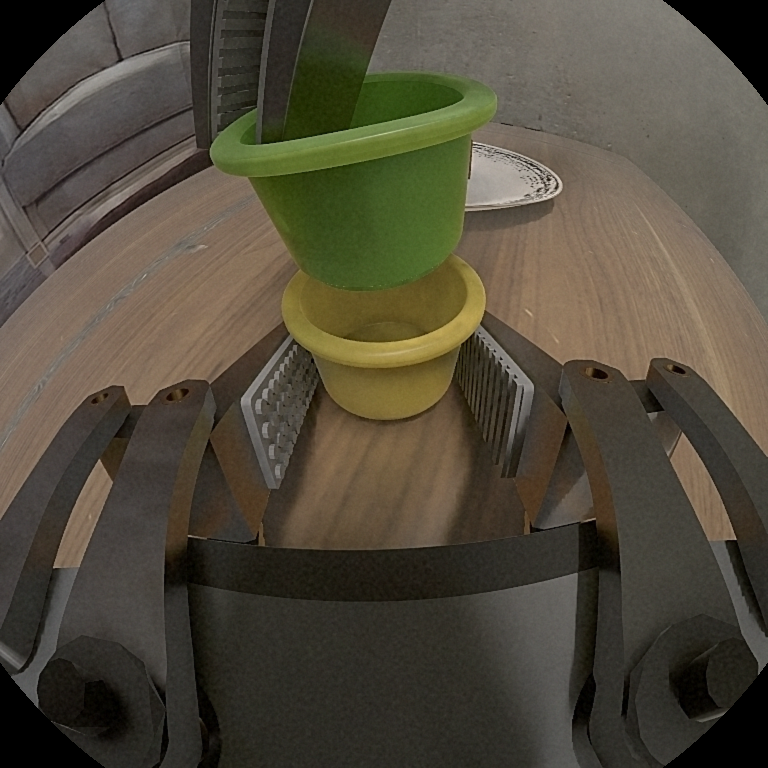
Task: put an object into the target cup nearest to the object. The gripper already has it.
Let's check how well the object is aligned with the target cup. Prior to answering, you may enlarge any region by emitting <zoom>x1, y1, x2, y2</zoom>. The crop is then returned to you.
<zoom>200, 0, 620, 420</zoom>
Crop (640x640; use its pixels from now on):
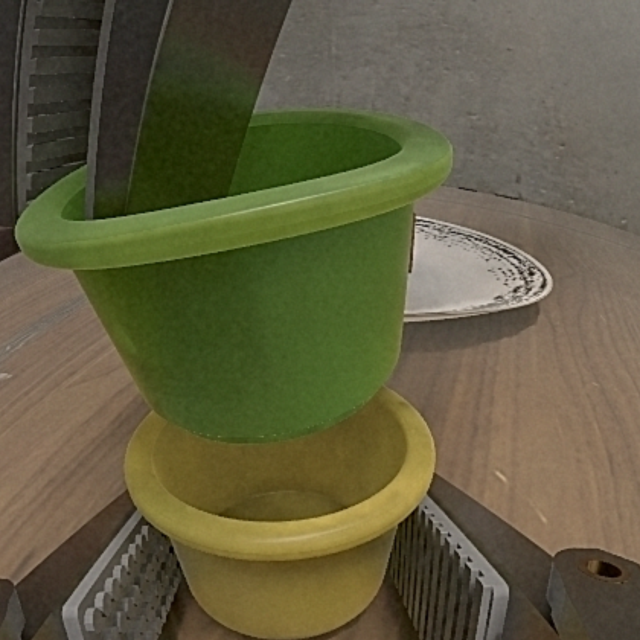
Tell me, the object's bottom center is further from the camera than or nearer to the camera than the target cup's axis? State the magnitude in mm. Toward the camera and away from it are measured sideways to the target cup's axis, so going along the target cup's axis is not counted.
1.8 mm nearer
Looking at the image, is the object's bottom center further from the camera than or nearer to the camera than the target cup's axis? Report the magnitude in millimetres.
1.8 mm nearer
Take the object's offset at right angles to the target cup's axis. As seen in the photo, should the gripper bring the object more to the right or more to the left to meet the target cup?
It should bring it more to the right.
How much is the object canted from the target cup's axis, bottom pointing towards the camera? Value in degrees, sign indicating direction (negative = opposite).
-12
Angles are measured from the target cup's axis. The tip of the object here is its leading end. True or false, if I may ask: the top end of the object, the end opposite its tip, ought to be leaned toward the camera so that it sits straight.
False
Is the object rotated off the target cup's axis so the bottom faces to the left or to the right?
right
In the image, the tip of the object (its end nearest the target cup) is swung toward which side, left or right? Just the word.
right
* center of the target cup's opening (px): x=278, y=430
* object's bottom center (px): x=269, y=359
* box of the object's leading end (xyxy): [156, 299, 388, 445]
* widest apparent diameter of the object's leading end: 235 px
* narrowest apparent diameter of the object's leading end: 141 px
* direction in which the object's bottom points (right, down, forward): [0.14, 0.44, 0.89]
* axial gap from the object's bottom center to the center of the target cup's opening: 14.7 mm
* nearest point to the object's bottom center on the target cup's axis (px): x=273, y=354
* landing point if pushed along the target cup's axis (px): x=274, y=436
